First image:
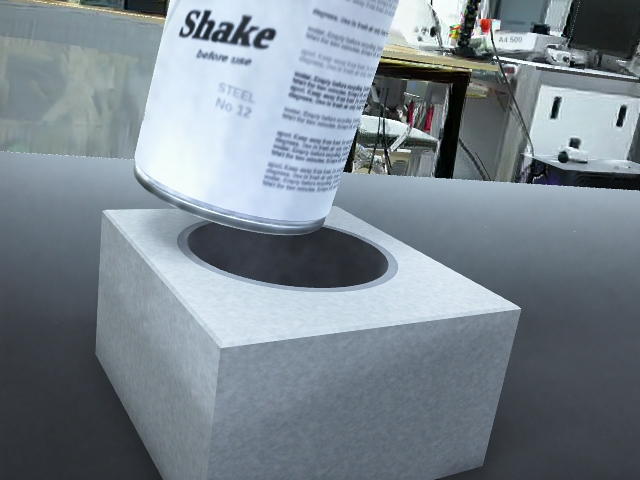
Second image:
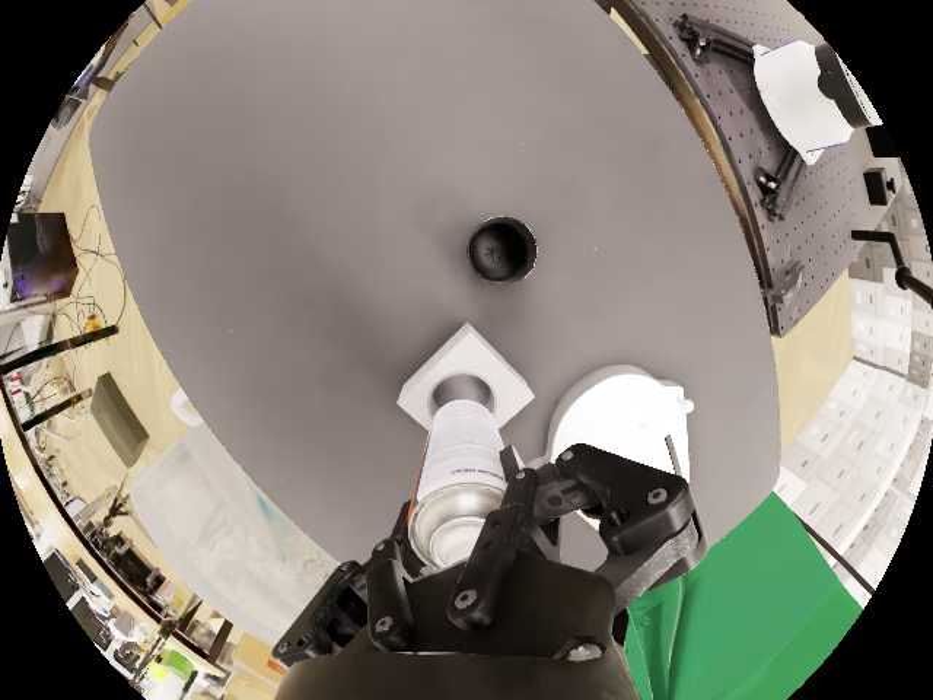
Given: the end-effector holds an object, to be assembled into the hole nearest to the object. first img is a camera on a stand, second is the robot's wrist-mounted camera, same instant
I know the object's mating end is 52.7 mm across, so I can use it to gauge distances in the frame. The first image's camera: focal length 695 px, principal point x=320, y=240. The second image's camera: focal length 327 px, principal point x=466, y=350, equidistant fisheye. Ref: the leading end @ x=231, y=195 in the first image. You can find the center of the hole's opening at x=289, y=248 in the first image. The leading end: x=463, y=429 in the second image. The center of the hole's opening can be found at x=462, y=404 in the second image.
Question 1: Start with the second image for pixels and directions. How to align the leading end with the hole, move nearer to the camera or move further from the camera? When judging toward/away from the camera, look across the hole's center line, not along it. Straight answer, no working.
Nearer
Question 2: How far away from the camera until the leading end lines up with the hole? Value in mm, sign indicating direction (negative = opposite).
-17.6
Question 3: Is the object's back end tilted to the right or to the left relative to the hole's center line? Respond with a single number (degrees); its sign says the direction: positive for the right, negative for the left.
0
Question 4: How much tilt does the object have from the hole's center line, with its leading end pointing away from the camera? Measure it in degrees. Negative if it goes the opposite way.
+9
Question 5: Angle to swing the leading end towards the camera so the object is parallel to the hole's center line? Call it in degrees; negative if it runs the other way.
+9
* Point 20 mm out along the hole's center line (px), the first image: x=298, y=175
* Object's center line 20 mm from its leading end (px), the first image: x=251, y=123
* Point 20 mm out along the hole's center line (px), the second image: x=463, y=414
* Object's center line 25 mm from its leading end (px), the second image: x=463, y=440
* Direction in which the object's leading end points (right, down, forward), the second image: [-0.02, -0.09, 1.00]
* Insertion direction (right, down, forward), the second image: [-0.04, -0.25, 0.97]
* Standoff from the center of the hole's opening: 11.5 mm
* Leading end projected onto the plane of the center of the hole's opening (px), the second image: x=462, y=423
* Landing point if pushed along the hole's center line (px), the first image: x=226, y=235
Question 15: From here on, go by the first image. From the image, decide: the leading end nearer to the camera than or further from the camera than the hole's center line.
Further
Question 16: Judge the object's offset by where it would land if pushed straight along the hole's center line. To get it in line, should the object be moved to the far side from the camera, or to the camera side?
To the camera side, 4.9 mm.
